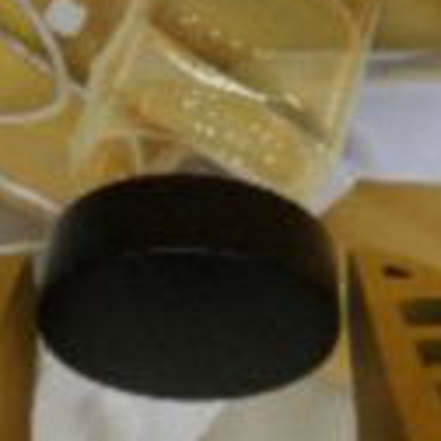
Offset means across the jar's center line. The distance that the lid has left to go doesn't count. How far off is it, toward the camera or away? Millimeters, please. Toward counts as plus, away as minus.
+4.8 mm

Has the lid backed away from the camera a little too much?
No

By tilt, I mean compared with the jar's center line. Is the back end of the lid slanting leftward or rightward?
It slants rightward.

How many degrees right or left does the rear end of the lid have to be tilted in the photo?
15° left.

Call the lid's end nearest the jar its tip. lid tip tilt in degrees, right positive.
-15

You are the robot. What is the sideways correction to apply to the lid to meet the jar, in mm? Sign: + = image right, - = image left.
-4.7 mm

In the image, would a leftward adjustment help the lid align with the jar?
Yes

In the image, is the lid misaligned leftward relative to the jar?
No

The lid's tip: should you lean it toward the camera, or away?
toward

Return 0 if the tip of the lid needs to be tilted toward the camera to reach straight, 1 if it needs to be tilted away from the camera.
0

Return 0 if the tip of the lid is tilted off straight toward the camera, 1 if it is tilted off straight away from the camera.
1
